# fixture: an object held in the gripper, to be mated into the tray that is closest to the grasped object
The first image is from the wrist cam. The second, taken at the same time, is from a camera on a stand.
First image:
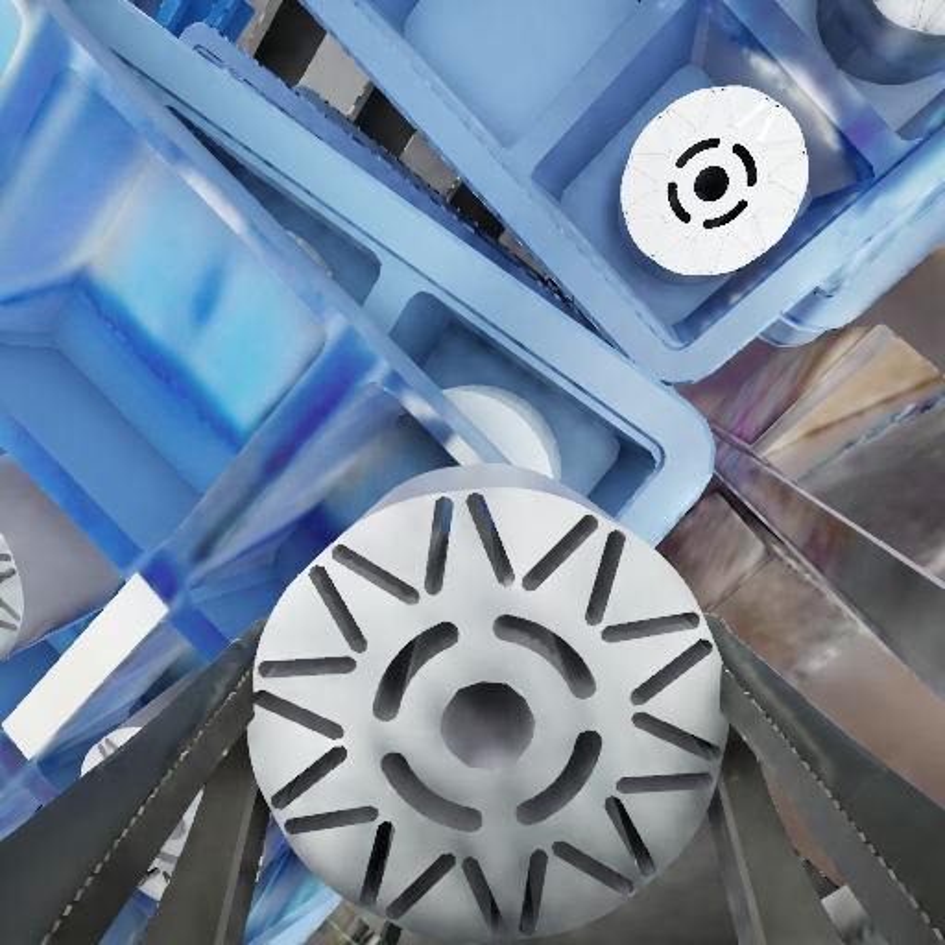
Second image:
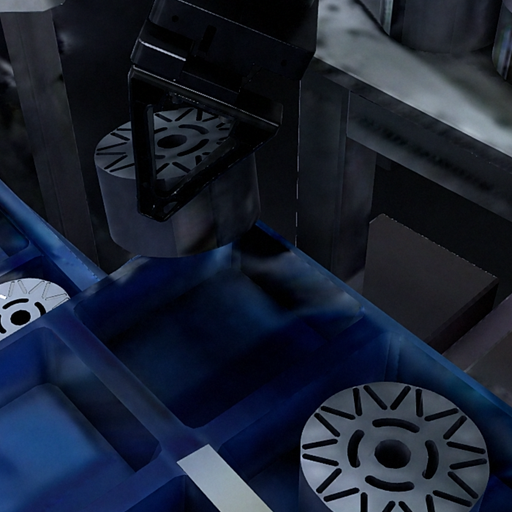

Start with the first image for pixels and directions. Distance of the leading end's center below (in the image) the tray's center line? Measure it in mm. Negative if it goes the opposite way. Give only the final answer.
-17.4

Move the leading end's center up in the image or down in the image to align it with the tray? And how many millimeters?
Down, 17.4 mm

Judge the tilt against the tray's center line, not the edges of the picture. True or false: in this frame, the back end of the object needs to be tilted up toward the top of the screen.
False

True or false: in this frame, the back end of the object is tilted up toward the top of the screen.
True

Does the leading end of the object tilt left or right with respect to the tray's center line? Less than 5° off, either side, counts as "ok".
Left

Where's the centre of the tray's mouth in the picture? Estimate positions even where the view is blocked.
(391, 620)

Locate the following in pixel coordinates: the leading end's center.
(483, 625)

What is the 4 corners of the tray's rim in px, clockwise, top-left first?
(371, 370), (647, 655), (408, 828), (180, 590)

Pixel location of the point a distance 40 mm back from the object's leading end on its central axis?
(487, 723)

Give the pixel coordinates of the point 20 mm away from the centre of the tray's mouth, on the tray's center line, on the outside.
(364, 654)

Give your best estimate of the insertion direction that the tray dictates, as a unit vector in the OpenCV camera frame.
[0.22, -0.20, 0.95]

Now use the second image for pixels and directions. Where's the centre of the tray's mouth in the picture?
(215, 310)

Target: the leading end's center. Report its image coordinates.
(184, 216)

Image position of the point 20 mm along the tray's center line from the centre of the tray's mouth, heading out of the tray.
(213, 281)

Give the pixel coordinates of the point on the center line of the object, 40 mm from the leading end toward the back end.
(172, 142)

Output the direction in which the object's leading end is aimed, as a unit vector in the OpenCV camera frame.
[0.19, 0.80, 0.57]

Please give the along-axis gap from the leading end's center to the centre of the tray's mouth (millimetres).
29.4 mm

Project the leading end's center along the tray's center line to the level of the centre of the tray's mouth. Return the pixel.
(188, 259)

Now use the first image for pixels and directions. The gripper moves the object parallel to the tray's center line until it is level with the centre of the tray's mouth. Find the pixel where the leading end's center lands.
(504, 575)

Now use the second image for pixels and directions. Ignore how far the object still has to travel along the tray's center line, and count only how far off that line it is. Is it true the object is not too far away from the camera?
No

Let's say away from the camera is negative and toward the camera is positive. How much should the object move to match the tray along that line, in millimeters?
+36.7 mm
